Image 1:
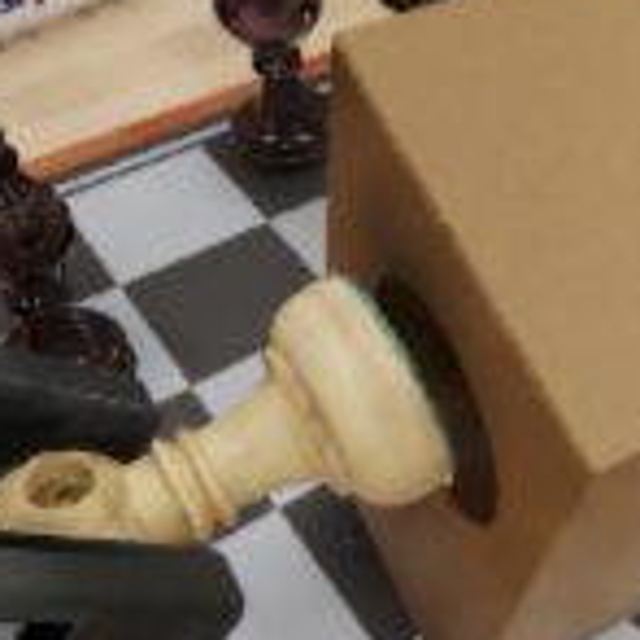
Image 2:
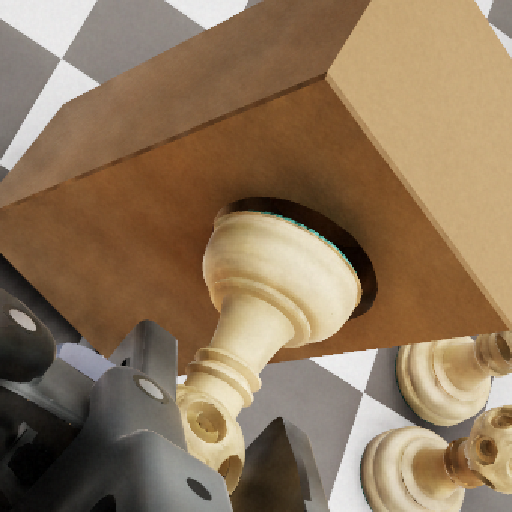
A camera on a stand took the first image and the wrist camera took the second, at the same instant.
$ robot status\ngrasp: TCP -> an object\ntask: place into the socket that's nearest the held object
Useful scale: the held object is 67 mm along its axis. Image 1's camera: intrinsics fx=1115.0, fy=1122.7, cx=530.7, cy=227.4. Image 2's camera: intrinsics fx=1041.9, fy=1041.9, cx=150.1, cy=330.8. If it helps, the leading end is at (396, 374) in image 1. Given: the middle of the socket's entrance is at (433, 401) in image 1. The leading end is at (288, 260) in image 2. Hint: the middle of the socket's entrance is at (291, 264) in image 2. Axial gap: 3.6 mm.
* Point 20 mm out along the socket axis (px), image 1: (281, 468)
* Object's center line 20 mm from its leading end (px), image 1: (246, 460)
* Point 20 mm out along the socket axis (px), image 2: (247, 343)
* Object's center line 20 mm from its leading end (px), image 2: (238, 349)
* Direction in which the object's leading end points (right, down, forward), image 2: [0.48, -0.80, 0.37]
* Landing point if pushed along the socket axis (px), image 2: (296, 246)
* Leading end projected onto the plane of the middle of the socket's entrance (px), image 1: (423, 363)
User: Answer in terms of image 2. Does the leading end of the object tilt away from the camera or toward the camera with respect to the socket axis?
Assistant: Toward
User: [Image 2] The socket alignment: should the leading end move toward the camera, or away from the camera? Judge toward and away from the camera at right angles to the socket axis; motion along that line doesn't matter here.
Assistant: Away
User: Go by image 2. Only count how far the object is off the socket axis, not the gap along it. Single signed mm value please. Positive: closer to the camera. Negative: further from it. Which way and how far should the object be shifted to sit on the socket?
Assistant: -5
